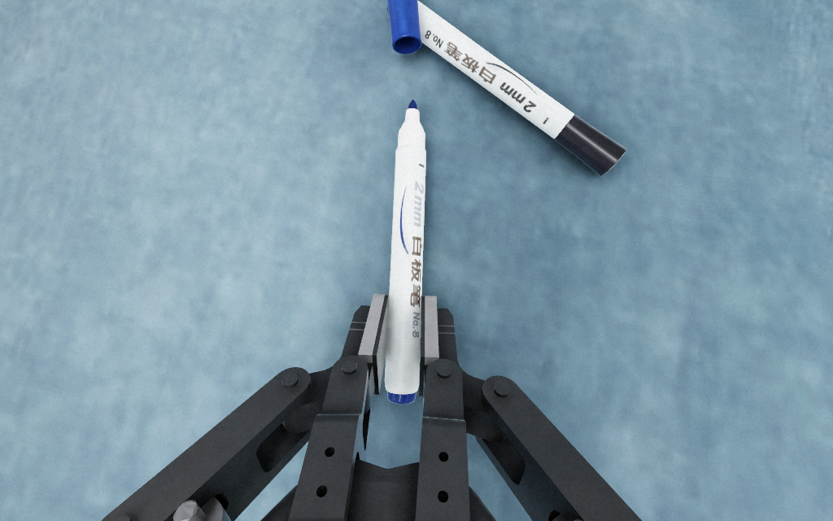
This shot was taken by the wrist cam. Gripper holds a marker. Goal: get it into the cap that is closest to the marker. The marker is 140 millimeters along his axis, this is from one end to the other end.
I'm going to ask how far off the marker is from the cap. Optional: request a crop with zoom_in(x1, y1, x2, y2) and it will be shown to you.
zoom_in(300, 0, 510, 210)
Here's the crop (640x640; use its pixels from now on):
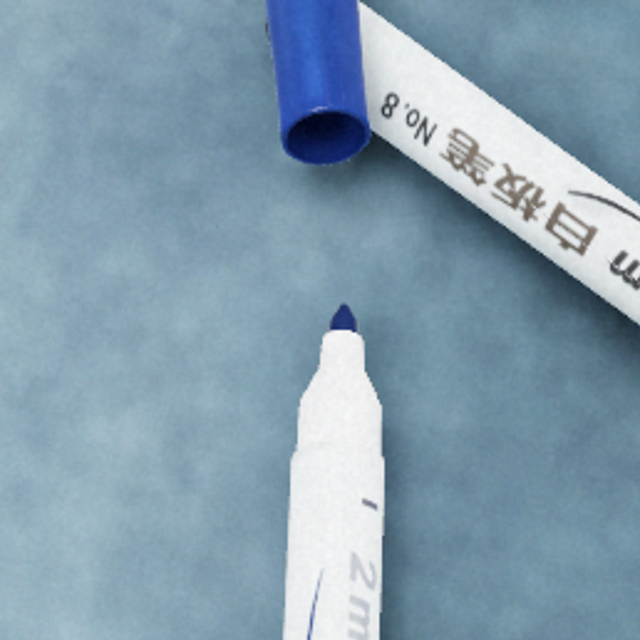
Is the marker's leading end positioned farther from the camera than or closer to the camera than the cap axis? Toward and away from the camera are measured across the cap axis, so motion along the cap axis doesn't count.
closer
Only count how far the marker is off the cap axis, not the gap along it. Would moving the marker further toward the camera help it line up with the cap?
No
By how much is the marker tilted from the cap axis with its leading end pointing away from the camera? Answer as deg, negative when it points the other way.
8
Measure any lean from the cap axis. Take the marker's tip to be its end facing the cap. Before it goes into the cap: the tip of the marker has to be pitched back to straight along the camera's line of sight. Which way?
Toward the lens
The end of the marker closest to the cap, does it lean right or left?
It leans right.
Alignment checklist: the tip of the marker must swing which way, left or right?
left
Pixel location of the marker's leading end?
[344, 306]
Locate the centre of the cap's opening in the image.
[326, 138]
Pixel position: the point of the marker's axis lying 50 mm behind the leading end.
[332, 609]
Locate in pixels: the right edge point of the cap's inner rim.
[366, 133]
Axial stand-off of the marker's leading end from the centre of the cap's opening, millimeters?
29 mm
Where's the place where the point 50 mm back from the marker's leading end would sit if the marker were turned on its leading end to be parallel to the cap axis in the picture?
[376, 617]
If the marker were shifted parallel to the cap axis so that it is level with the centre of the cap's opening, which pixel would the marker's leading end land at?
[325, 126]
